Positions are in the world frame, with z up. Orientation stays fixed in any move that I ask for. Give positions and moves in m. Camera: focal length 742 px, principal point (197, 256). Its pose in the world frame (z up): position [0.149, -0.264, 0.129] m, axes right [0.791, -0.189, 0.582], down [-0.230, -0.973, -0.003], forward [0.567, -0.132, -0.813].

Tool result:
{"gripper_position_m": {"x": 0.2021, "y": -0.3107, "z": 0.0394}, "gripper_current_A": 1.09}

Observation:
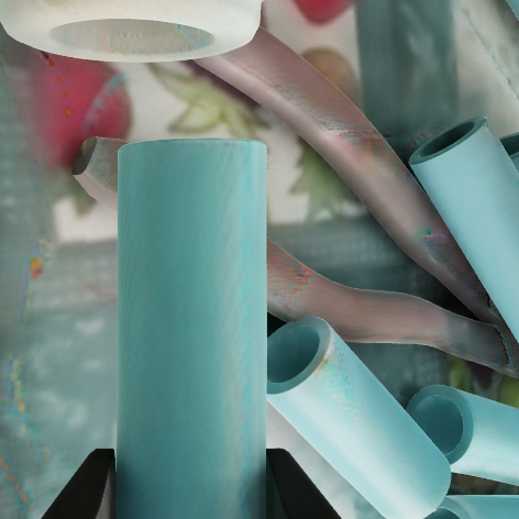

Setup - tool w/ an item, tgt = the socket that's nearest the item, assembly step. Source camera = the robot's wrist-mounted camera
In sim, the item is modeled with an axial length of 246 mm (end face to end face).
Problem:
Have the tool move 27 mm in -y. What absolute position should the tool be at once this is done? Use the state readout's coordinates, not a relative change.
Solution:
{"x": 0.2021, "y": -0.3377, "z": 0.0394}
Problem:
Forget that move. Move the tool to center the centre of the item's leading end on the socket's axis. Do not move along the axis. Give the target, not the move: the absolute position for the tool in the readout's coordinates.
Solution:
{"x": 0.1944, "y": -0.3090, "z": 0.0362}
